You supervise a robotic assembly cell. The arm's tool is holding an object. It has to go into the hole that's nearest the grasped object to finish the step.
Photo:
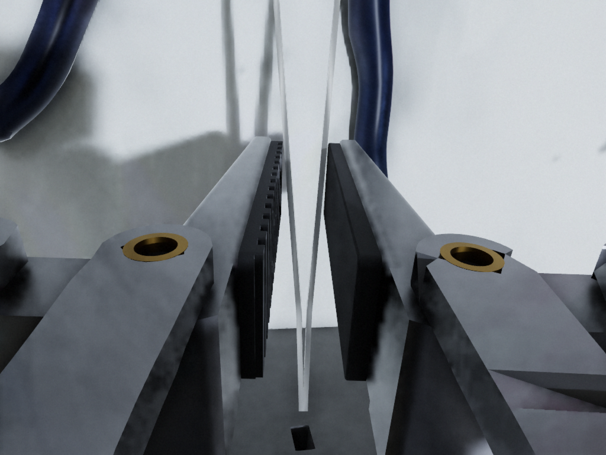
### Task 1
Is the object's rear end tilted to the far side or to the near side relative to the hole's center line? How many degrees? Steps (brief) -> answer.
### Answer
If it were straight, the object would be seen about 52° from end-on
It's seen about 57° from end-on
Its rear end leans 57 - 52 = 5° to the far side, so its leading end points to the near side
=> Far side, 5°
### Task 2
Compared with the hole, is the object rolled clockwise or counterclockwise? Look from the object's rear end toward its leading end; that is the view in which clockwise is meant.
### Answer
Clockwise
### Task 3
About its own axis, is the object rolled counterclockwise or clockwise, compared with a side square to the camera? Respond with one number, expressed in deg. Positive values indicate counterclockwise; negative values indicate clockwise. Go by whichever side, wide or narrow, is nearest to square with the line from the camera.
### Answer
0
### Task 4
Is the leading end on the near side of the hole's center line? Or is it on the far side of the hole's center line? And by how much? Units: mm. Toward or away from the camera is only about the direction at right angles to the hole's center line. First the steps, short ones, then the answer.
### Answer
Leading end at (303, 405), hole at (302, 437)
Gap along the axis ≈ 3.2 mm
Pushed straight in, it lands at (302, 414)
Its miss has a component of 22.9 px to the far side
Scale that way ≈ 2.56 px/mm
Offset = 22.9 / 2.56 = 8.9 mm
=> Far side, 8.9 mm
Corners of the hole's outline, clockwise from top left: (289, 426), (308, 424), (315, 449), (295, 451)
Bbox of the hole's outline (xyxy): [289, 424, 315, 451]
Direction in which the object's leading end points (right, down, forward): [-0.01, 0.99, 0.17]
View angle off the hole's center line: 48°
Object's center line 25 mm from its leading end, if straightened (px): (309, 327)
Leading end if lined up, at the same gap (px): (303, 427)
